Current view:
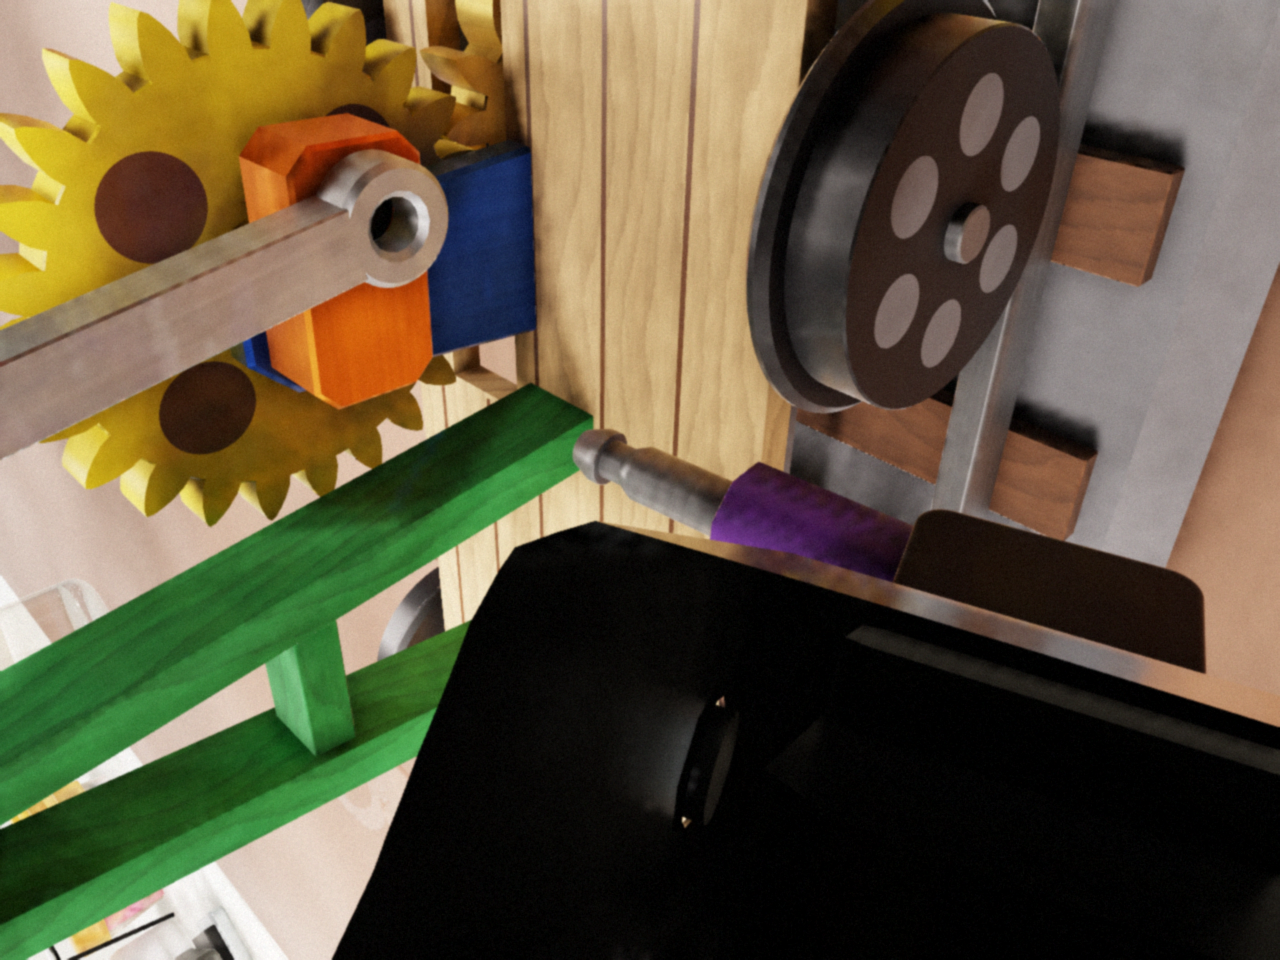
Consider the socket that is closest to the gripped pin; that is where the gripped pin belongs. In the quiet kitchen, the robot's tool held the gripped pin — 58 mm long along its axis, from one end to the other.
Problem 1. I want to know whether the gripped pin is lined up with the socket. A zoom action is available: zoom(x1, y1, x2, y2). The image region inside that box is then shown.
zoom(300, 30, 880, 610)
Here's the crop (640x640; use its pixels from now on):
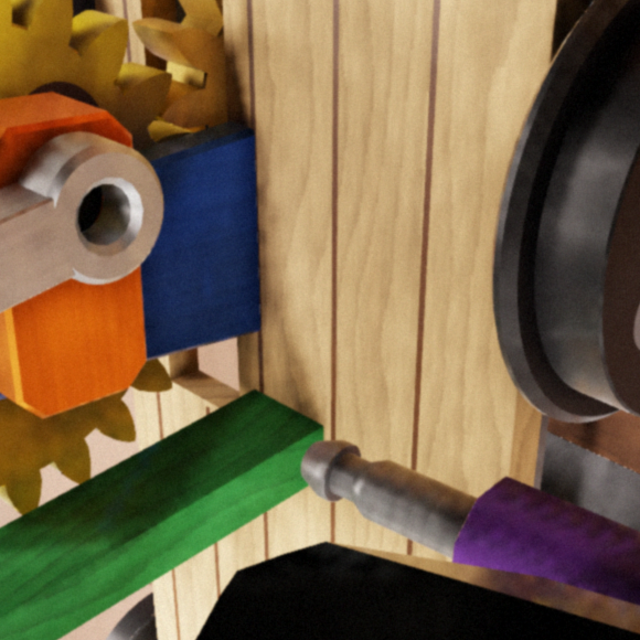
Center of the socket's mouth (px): [109, 217]
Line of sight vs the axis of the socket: 37 degrees
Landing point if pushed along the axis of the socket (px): [127, 359]

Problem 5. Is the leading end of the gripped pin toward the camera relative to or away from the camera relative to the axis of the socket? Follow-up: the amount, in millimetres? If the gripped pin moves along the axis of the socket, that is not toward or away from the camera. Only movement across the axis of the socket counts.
10.3 mm away

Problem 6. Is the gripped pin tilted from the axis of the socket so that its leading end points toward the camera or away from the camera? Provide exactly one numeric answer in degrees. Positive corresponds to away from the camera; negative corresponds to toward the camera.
-7

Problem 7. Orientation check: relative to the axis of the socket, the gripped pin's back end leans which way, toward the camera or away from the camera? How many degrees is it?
7 degrees away
